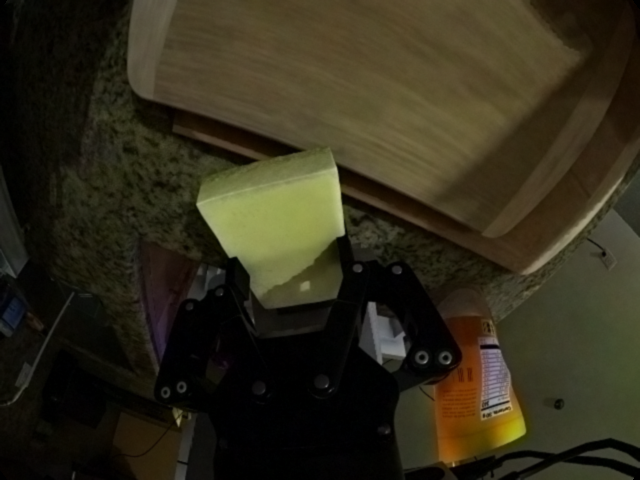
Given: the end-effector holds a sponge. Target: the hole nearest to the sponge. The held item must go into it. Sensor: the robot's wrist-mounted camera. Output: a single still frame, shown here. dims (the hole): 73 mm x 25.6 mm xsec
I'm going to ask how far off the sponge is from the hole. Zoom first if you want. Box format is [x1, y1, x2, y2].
[180, 70, 520, 410]
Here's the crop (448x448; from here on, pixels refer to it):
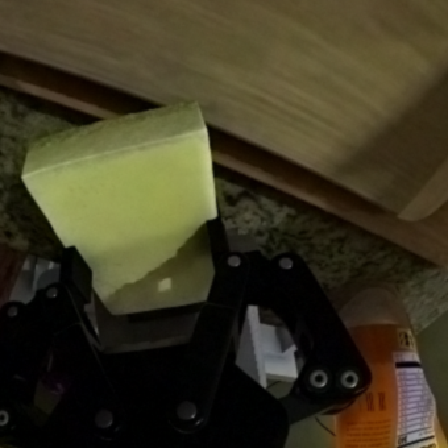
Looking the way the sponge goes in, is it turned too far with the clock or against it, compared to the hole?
Against it
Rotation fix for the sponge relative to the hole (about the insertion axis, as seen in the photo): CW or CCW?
CW
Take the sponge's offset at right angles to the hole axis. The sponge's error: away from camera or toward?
Toward the camera.
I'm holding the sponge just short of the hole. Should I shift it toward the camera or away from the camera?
I should shift it away from the camera.
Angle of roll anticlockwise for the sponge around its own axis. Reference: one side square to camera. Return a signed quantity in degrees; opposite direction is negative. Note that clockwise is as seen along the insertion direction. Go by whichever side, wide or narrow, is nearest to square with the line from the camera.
-13.2
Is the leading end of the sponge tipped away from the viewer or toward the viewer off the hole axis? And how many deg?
away, 0.9 degrees
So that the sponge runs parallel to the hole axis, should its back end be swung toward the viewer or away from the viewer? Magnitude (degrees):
away, 0.9 degrees
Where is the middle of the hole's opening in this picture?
(165, 298)
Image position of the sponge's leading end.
(168, 292)
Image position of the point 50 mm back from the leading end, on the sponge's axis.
(148, 242)
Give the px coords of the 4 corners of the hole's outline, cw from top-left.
(112, 288), (217, 266), (225, 307), (117, 326)
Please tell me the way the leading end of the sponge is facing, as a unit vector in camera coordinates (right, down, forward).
[0.16, 0.64, 0.76]
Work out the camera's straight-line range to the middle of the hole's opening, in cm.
22.7 cm
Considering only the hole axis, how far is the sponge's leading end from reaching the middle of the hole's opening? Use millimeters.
11.0 mm
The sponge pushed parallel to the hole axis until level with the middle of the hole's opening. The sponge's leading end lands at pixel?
(173, 293)
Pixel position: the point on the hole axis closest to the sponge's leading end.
(159, 297)
